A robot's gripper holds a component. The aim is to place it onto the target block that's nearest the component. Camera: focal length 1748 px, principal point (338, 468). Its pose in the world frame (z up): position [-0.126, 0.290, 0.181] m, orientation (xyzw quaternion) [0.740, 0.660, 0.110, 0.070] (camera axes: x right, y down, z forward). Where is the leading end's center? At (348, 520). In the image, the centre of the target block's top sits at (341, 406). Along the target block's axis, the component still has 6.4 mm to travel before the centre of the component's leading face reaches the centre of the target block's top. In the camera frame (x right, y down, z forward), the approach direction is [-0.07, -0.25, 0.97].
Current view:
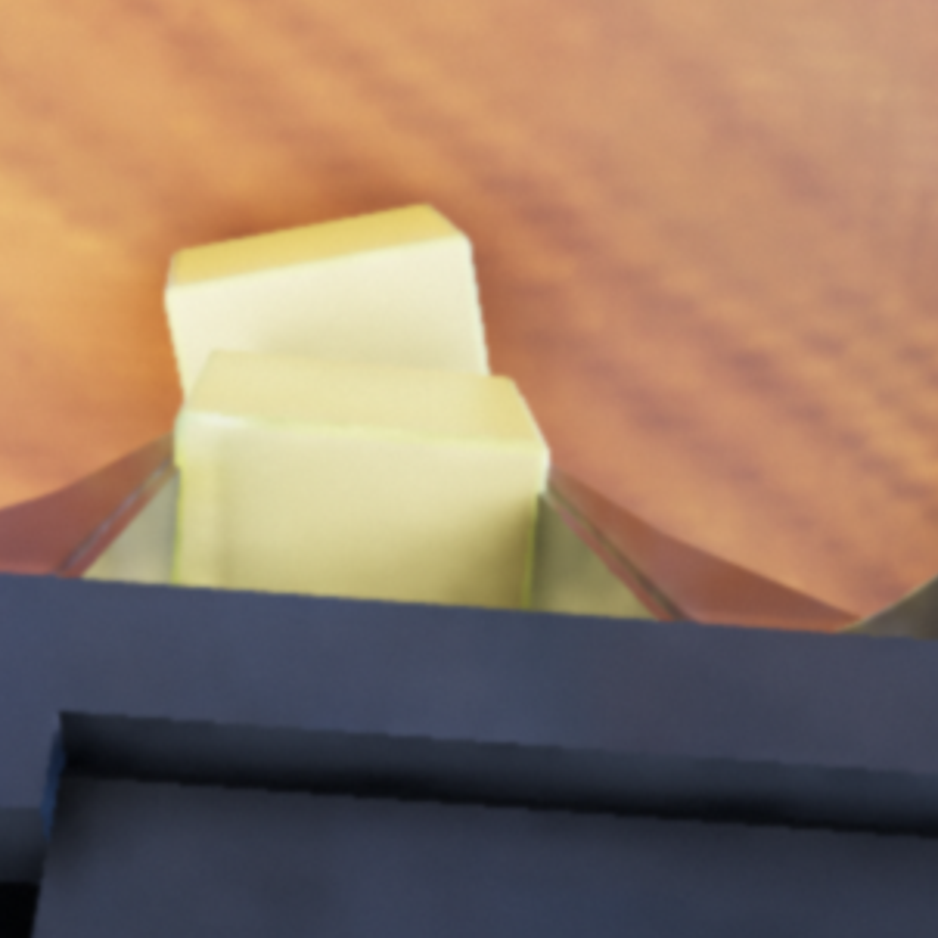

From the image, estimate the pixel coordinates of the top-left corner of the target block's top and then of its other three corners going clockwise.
(159, 288), (469, 230), (515, 519), (219, 576)
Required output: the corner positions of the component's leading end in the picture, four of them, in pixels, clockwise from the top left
(207, 346), (516, 372), (482, 686), (186, 662)
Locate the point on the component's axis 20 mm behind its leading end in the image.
(348, 582)
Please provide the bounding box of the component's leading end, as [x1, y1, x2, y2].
[186, 346, 516, 686]
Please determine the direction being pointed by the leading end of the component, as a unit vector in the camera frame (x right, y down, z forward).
[0.00, -0.23, 0.97]
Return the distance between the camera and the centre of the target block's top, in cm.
16.9 cm
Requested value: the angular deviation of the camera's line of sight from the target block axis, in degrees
13 degrees
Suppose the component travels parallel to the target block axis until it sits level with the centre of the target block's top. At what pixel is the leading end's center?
(343, 502)
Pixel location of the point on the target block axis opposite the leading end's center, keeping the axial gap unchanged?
(346, 421)
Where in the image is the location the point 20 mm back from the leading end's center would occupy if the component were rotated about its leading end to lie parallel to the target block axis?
(366, 586)
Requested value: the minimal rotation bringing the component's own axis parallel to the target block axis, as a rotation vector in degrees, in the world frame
[-4, 1, 0]
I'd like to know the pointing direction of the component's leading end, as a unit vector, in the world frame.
[0.03, 0.07, -1.00]
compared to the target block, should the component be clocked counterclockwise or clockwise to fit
counterclockwise
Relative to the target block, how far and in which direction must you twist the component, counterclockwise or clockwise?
Twist it 15° counterclockwise.
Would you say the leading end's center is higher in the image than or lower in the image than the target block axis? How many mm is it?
Lower, 9.5 mm
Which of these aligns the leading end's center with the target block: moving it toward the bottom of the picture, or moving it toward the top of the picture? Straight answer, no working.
Up
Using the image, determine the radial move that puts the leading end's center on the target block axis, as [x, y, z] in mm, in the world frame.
[-9.5, 0.9, 0.0]
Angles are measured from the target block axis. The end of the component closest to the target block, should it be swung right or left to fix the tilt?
It should be swung left.
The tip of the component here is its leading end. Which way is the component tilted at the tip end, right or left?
Right
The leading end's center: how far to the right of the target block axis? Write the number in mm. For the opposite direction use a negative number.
0.1
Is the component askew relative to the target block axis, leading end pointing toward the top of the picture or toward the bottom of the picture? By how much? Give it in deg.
Down, 1 degree
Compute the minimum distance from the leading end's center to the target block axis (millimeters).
9.6 mm
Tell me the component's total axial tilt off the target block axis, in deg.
4 degrees
